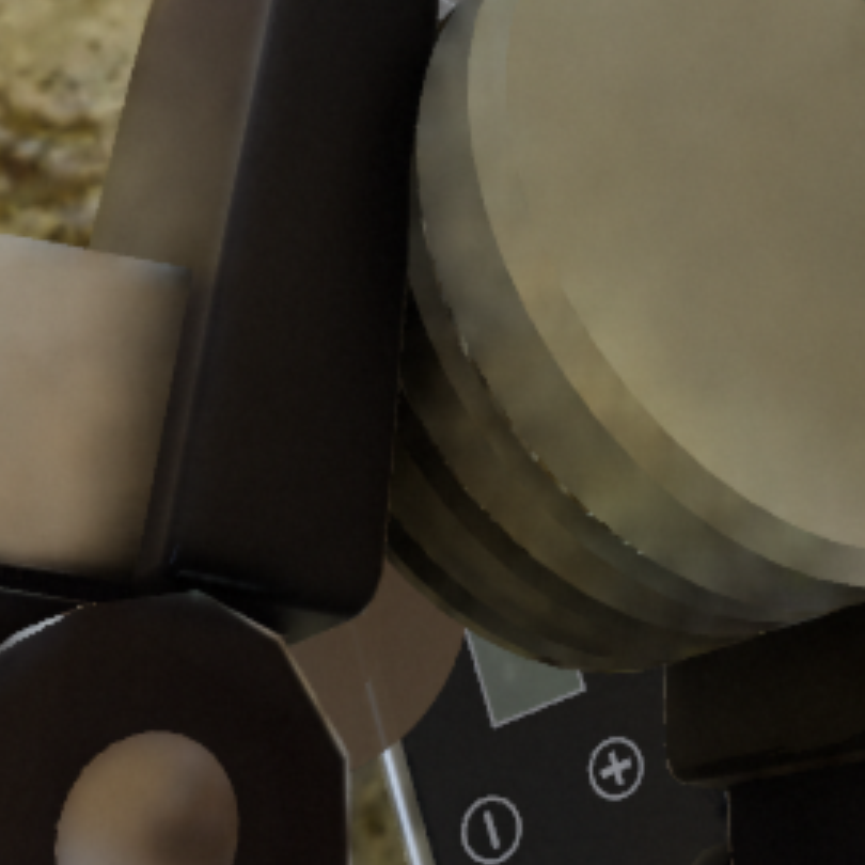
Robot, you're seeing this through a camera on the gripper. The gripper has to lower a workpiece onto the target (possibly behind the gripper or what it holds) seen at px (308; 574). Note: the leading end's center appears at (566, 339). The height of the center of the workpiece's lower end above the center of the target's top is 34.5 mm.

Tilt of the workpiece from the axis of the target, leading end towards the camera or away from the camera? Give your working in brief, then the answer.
Leading end at (566, 339)
10 mm back along its center line: (694, 258)
If it were straight, that would be at (686, 289)
The difference has a component of 20.3 px away from the camera
At about 17.39 px/mm, that's 20.3 / 17.39 = 1.2 mm
Its back end leans asin(1.2 / 10) = 7° that way, so its leading end points towards the camera
Answer: towards
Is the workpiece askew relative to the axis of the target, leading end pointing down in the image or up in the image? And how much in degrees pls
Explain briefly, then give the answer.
Leading end at (566, 339)
10 mm back along its center line: (694, 258)
If it were straight, that would be at (686, 289)
The difference has a component of 29.0 px up in the image
At about 22.9 px/mm, that's 29.0 / 22.9 = 1.3 mm
Its back end leans asin(1.3 / 10) = 7° that way, so its leading end points down in the image
Answer: 7° down
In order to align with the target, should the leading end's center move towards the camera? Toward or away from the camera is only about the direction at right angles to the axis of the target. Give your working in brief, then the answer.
Leading end at (566, 339), target at (308, 574)
Gap along the axis ≈ 34.5 mm
Pushed straight on, it lands at (308, 447)
Its miss has a component of 31.3 px away from the camera
Scale that way ≈ 13.94 px/mm
Offset = 31.3 / 13.94 = 2.2 mm
Answer: yes
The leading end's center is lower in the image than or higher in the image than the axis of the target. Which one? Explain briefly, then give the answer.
Leading end at (566, 339), target at (308, 574)
Gap along the axis ≈ 34.5 mm
Pushed straight on, it lands at (308, 447)
Its miss has a component of 121.2 px up in the image
Scale that way ≈ 15.08 px/mm
Offset = 121.2 / 15.08 = 8.0 mm
Answer: higher
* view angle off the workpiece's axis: 42°
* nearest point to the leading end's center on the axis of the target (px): (579, 515)
